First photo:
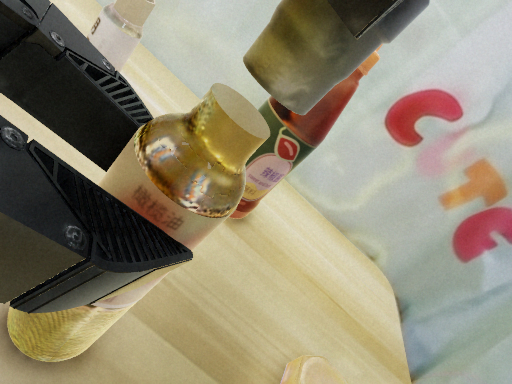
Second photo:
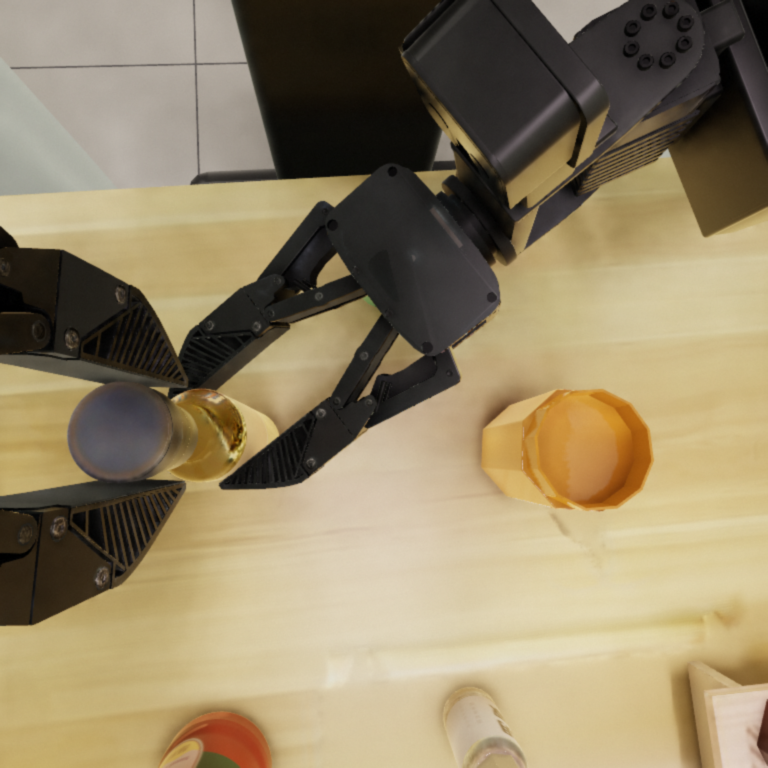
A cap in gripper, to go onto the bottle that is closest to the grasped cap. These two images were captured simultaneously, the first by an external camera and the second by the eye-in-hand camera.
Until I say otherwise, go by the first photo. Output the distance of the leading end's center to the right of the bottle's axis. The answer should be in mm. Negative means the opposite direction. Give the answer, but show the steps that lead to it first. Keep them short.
Leading end at (274, 86), bottle at (242, 110)
Gap along the axis ≈ 12.5 mm
Pushed straight on, it lands at (249, 114)
Its miss has a component of 7.7 px right
Scale that way ≈ 3.08 px/mm
Offset = 7.7 / 3.08 = 2.5 mm
Final answer: 2.5
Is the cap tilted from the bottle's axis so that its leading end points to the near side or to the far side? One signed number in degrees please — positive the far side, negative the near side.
-1
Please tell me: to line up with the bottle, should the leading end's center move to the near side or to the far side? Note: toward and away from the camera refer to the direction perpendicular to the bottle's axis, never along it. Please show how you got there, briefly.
The first photo: leading end at (274, 86), bottle at (242, 110)
The second photo: leading end at (164, 437), bottle at (180, 432)
Let g be the gap along the axis, d the offset away from the first photo's camera, and s the offset to the right in the first photo
s ≈ 2.5 mm
In the first photo it looks 12.5 mm out along the axis: 0.95 g + 0.32 d = 12.5
In the second photo it looks 2.8 mm across the axis (down is positive): 0.96 d + 0.28 s = 2.8
Solving: g = 12.4 mm, d = 2.2 mm
Final answer: Near side
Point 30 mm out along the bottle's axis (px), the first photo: (308, 36)
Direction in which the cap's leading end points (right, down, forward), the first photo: [-0.64, 0.63, 0.44]
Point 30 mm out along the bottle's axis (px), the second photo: (155, 428)
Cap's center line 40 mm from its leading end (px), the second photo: (125, 433)
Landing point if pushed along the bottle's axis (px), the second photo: (174, 438)
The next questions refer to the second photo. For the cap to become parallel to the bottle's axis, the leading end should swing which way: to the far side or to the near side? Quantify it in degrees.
Near side, 1 degree
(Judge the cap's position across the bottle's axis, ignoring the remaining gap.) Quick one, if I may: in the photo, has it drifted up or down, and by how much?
Down, 2.8 mm
